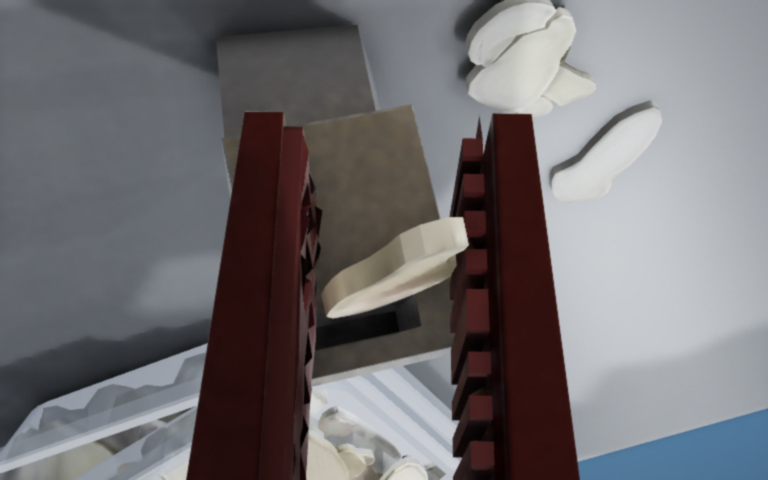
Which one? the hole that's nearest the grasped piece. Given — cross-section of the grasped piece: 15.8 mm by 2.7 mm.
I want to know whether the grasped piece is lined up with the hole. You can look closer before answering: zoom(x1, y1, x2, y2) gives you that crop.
zoom(270, 170, 480, 380)
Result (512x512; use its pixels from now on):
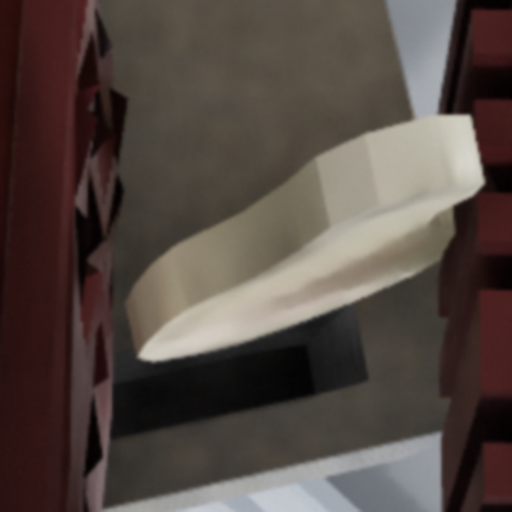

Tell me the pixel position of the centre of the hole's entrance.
[221, 371]

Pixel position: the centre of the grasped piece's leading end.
[269, 307]

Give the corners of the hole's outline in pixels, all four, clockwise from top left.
[67, 360], [353, 298], [373, 381], [86, 446]

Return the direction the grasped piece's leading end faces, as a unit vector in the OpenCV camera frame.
[-0.12, 0.21, 0.97]

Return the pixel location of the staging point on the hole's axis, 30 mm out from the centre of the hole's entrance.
[286, 300]

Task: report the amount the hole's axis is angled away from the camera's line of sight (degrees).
9 degrees

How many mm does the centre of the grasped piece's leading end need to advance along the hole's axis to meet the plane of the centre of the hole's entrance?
Hard to tell when looking along the axis: about 14 to 28 mm. A look from the side would help.

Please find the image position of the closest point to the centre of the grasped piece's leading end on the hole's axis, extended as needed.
[274, 313]

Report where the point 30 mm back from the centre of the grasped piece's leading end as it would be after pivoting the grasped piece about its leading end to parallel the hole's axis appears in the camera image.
[370, 192]

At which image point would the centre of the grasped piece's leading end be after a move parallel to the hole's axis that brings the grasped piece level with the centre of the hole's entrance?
[217, 366]

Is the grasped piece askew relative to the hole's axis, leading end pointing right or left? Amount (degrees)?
0 degrees

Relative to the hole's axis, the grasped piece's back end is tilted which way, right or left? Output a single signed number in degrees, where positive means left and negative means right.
0

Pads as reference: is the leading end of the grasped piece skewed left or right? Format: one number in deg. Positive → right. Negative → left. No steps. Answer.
-7

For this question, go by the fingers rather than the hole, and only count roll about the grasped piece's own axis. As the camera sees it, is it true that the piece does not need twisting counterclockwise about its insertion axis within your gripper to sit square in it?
Yes

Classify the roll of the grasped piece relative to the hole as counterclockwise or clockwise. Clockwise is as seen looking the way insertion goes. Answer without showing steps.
Counterclockwise

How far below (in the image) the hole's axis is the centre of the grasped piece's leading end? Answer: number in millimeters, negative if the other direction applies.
-0.3
